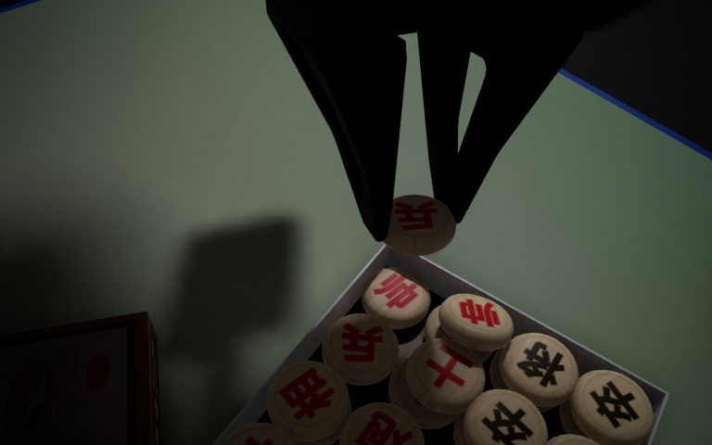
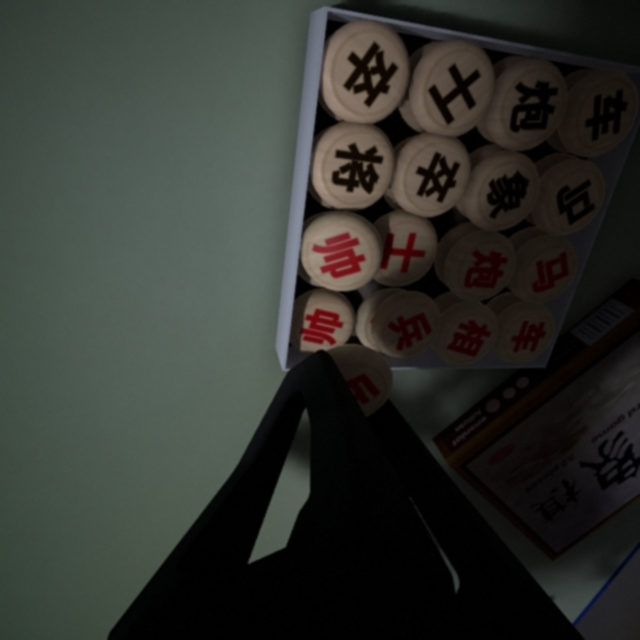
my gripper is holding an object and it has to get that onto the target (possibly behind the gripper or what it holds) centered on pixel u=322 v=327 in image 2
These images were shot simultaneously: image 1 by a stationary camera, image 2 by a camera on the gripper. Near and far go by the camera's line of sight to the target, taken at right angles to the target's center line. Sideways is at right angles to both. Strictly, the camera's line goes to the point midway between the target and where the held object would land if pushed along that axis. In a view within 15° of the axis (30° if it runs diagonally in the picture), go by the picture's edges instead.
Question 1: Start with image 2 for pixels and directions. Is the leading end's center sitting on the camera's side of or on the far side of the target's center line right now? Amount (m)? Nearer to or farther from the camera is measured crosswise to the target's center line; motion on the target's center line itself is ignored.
camera's side, 0.002 m
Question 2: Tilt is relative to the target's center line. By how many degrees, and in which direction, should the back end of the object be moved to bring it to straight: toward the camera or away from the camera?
3.7°, toward the camera
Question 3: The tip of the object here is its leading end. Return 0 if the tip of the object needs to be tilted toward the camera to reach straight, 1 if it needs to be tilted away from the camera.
1
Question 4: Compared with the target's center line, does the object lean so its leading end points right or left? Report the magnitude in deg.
right, 8.9°
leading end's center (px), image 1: (415, 233)
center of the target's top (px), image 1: (397, 291)
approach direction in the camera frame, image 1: [-0.05, 0.65, 0.76]
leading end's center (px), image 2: (345, 374)
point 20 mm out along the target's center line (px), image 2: (336, 355)
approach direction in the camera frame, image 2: [-0.23, -0.45, 0.86]
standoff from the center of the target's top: 0.035 m
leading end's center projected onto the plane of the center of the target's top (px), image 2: (319, 322)
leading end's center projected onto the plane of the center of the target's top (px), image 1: (403, 291)
